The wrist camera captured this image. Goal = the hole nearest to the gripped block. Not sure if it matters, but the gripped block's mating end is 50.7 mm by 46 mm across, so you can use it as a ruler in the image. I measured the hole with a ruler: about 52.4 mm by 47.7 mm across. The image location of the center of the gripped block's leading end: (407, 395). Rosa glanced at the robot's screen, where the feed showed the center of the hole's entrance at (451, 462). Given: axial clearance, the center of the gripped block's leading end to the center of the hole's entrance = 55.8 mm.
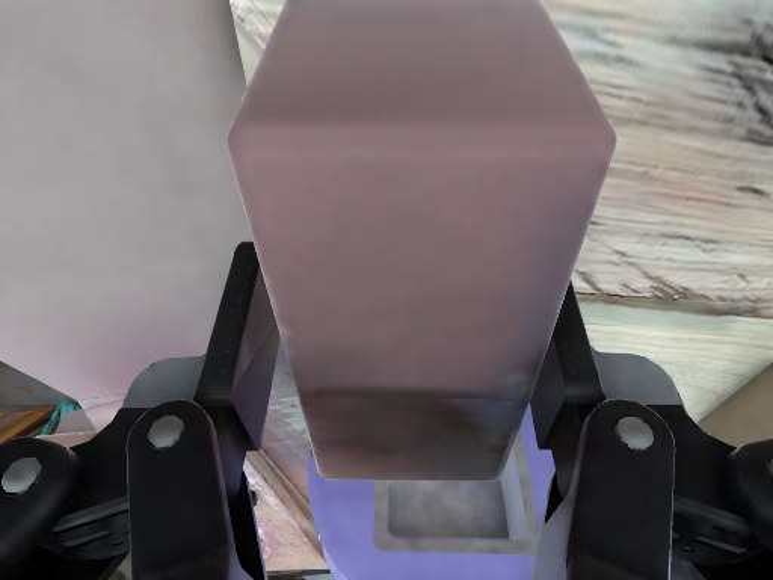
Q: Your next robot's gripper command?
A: Move the gripped block 1.63 cm right and 0.88 cm to the far side. Then push it straight in.
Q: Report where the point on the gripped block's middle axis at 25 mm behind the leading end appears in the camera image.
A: (410, 341)
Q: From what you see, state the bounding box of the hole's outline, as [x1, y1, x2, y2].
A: [385, 400, 529, 539]
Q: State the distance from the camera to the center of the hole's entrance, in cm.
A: 19.8 cm
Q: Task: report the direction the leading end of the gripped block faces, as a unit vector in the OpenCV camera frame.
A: [0.01, 0.68, 0.73]
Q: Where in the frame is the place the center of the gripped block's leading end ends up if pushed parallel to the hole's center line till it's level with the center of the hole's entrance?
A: (404, 478)
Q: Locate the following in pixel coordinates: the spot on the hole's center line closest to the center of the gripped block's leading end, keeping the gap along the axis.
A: (468, 377)
